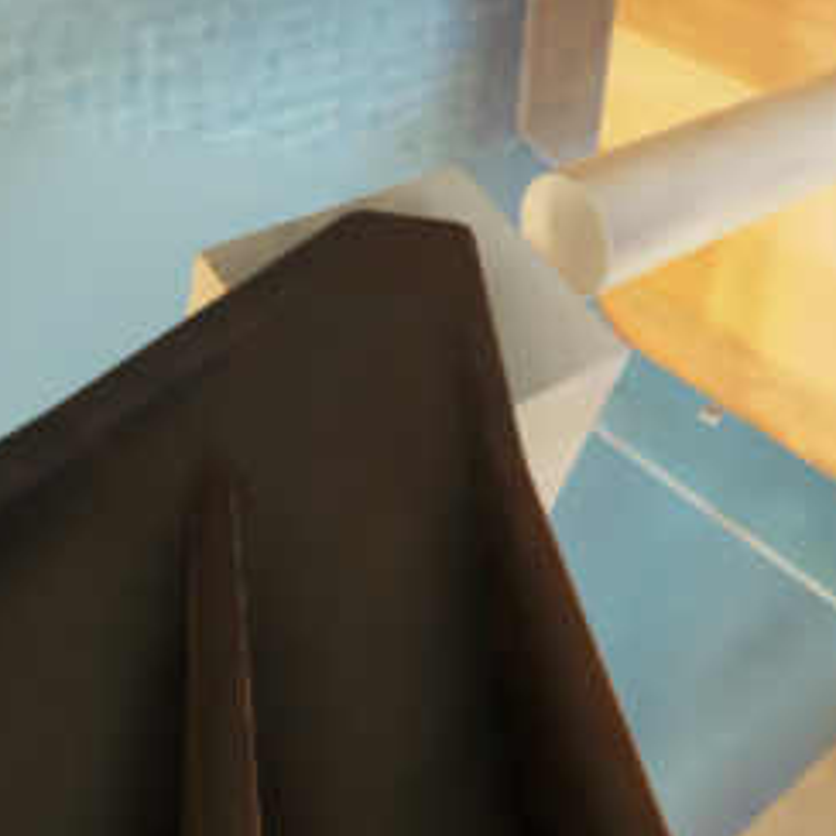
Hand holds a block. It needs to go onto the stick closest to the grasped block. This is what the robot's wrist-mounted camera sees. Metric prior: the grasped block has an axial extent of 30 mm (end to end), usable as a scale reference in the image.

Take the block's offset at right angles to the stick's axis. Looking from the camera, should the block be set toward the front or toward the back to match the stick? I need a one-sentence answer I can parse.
It should be set toward the back.

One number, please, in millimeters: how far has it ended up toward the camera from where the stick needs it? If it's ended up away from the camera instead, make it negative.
+2.0 mm

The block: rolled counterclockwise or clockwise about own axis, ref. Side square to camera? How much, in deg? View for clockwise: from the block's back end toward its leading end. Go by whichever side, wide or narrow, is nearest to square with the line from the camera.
28 degrees counterclockwise

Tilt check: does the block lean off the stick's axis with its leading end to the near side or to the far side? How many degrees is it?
0 degrees

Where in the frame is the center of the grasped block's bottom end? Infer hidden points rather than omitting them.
(503,344)

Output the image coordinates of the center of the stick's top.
(563,236)

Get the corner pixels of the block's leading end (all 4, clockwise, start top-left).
(458,162), (634,350), (547,519), (399,340)

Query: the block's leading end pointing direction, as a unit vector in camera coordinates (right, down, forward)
[0.74, -0.28, 0.62]

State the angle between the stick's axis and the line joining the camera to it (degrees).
51

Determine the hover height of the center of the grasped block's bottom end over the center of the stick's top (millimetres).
14.9
